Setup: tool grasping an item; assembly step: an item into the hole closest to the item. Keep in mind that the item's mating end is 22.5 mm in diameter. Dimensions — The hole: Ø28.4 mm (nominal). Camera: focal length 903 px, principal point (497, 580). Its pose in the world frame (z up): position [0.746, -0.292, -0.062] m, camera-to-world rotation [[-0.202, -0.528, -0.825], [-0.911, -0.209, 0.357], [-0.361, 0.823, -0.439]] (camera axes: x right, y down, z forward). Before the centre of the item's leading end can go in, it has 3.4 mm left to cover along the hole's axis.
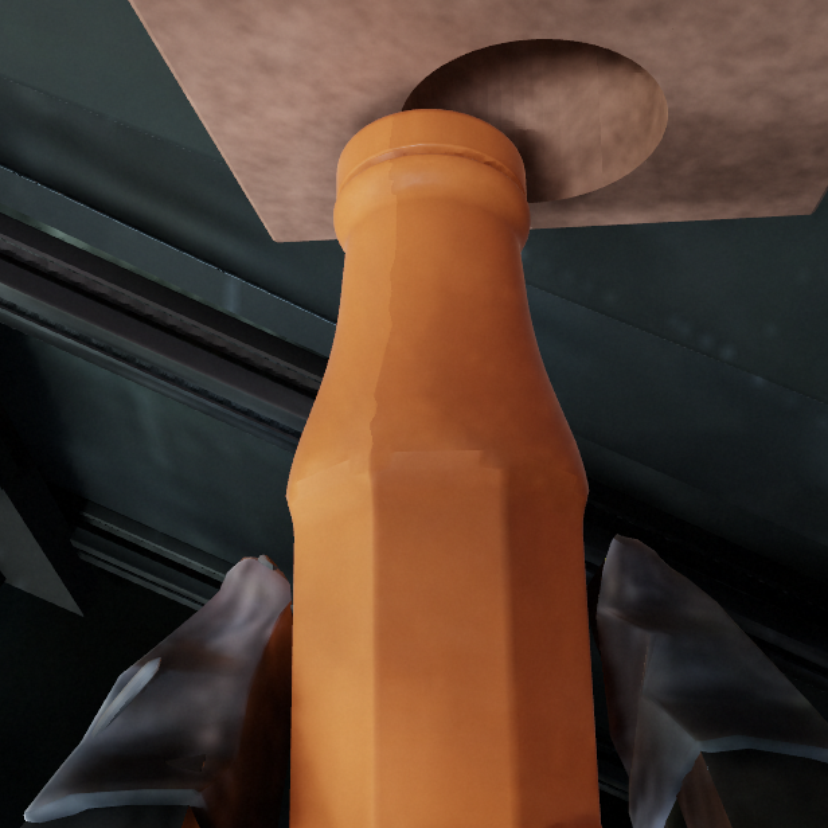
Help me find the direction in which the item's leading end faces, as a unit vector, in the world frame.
[0.33, 0.32, -0.89]
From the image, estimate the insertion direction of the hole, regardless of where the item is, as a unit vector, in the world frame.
[0.44, 0.28, -0.85]
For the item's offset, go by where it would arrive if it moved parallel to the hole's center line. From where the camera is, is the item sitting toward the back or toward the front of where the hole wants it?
back
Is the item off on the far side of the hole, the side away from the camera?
Yes
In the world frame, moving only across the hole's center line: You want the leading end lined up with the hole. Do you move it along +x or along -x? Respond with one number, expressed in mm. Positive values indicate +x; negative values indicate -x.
-0.8
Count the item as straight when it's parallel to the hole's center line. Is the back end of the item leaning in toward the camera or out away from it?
toward
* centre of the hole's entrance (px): (532, 133)
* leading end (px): (431, 173)
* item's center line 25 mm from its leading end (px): (436, 388)
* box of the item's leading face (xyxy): [336, 103, 525, 230]
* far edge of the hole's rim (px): (527, 203)
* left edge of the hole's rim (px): (398, 137)
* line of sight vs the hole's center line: 57°
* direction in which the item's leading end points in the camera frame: [-0.04, -0.97, 0.24]
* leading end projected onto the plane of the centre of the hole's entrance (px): (430, 143)
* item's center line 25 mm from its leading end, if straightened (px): (437, 399)
